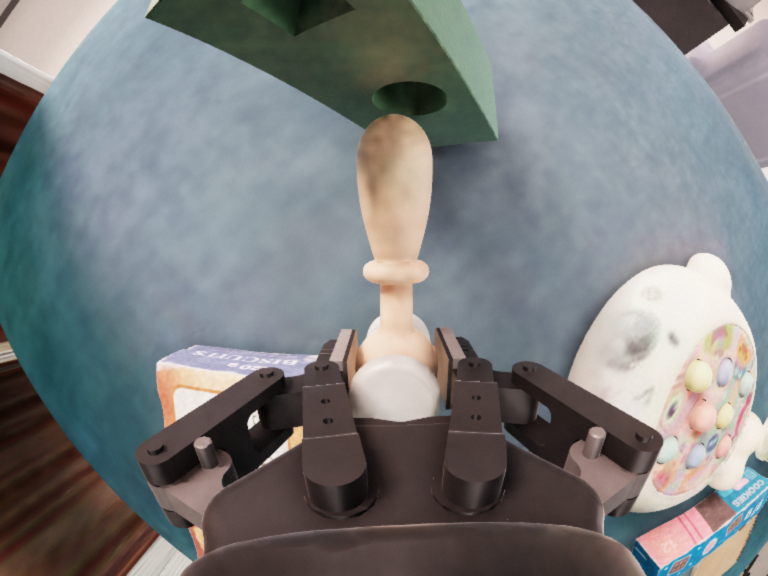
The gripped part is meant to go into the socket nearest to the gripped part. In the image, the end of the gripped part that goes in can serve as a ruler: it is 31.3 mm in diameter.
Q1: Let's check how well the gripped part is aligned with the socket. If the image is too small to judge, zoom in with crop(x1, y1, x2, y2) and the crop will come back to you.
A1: crop(190, 40, 570, 420)
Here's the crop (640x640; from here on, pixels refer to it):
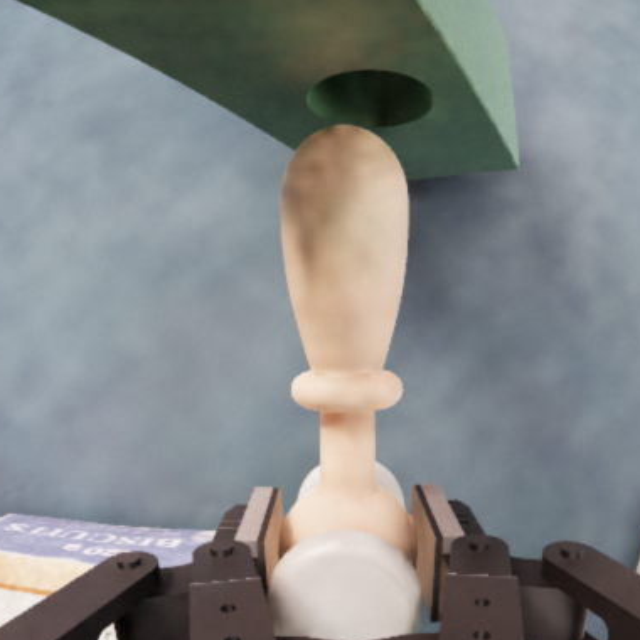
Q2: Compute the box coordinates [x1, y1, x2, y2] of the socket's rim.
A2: [306, 69, 433, 127]
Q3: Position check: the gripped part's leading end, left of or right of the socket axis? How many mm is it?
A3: 7.0 mm left
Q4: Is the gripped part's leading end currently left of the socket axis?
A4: Yes
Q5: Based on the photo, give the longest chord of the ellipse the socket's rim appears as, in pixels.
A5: 127
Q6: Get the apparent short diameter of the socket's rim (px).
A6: 58
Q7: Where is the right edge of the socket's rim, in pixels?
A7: [433, 103]
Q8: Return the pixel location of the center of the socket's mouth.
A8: [370, 101]
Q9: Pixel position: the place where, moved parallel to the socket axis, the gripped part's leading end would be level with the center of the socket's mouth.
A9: [343, 95]
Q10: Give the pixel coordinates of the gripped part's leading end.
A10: [342, 127]
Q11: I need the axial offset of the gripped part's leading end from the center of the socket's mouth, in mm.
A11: 9.4
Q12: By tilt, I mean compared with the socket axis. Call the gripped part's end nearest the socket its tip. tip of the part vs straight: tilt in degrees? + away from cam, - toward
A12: -8°
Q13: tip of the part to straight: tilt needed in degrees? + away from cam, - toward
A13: +8°
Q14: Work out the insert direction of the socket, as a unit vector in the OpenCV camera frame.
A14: [0.01, -1.00, -0.05]
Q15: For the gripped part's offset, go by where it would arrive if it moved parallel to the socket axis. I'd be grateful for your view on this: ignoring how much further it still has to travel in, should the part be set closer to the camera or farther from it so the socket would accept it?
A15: farther
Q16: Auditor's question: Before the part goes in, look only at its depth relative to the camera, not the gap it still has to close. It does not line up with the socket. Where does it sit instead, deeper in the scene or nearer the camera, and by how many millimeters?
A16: Nearer the camera, 3.1 mm
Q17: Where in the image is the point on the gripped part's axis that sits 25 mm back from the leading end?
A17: [344, 222]
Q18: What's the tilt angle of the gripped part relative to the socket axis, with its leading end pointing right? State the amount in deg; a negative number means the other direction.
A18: -1
